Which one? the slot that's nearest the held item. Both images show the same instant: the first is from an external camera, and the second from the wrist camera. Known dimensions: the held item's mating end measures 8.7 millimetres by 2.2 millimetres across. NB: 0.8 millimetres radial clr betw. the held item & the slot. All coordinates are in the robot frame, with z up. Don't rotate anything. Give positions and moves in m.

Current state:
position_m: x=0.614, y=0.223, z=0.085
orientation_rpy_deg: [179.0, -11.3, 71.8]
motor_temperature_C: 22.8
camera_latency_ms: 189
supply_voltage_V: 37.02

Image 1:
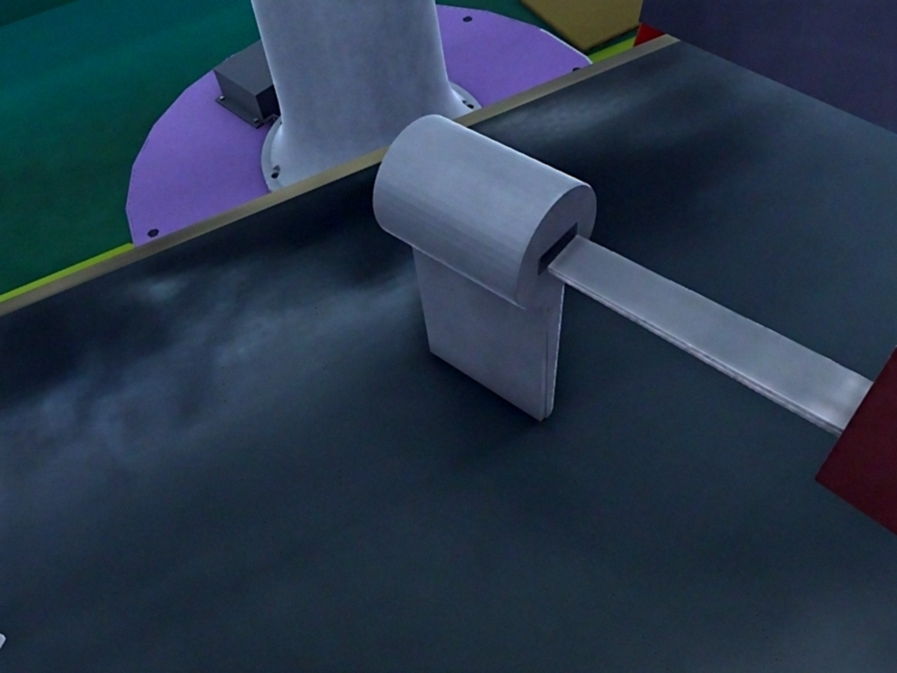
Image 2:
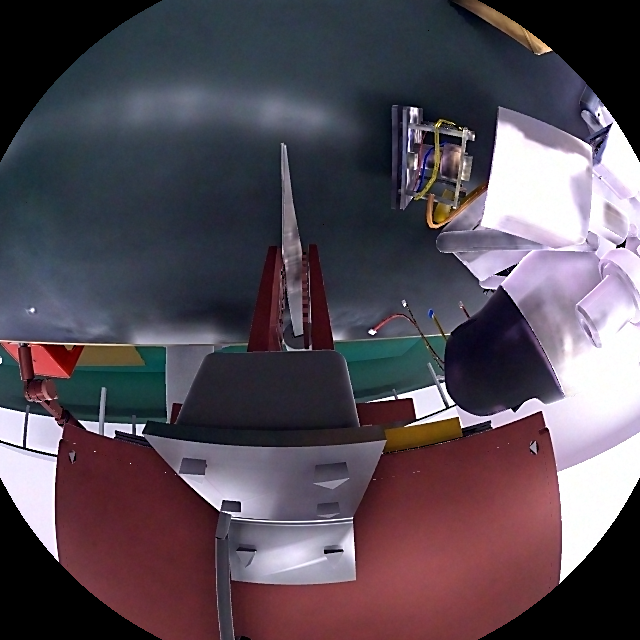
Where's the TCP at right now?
x=0.614, y=0.223, z=0.085
